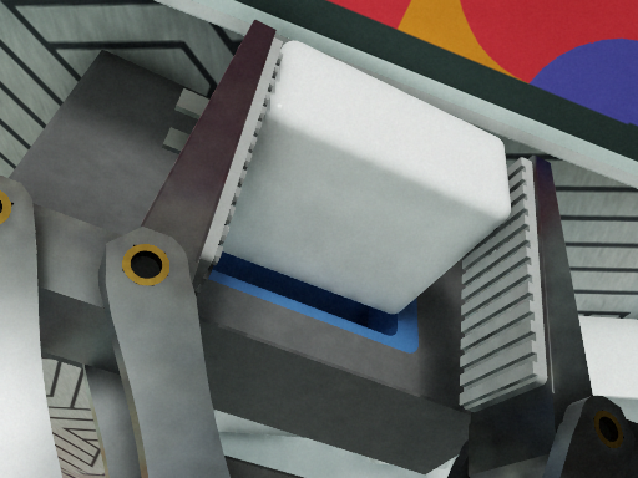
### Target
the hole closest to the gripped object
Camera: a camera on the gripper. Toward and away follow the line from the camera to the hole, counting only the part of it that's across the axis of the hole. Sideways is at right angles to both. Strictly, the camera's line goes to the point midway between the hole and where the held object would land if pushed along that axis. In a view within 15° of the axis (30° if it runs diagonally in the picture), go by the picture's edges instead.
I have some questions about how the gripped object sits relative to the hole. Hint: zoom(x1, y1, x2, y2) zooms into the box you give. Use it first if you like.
zoom(100, 0, 480, 380)
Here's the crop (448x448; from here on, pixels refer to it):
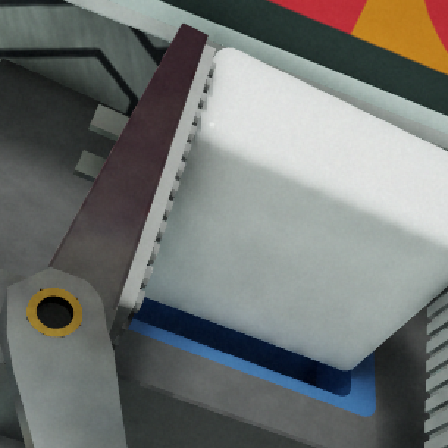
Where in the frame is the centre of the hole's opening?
[238, 306]
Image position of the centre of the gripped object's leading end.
[245, 292]
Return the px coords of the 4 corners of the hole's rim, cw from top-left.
[129, 216], [350, 308], [351, 400], [99, 305]
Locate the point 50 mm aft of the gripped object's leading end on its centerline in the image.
[355, 146]
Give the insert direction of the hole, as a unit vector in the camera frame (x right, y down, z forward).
[-0.44, 0.61, 0.66]
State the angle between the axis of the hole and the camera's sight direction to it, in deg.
46 deg
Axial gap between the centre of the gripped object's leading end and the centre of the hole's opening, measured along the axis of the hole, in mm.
2 mm
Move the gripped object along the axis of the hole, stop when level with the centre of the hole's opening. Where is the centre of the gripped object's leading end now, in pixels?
[240, 298]
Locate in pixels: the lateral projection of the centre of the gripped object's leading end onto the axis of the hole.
[243, 301]
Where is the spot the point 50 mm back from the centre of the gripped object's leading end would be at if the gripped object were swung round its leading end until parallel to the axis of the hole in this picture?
[359, 132]
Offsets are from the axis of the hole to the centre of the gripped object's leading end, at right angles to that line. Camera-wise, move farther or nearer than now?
Nearer
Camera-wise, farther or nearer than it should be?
Farther
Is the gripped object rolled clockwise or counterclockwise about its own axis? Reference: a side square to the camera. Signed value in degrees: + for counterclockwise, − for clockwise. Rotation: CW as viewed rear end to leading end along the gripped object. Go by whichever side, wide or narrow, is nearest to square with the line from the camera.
21
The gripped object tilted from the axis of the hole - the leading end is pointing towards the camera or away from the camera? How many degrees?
away, 6 deg
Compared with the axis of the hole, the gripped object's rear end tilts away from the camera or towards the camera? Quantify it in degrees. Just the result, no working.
towards, 6 deg
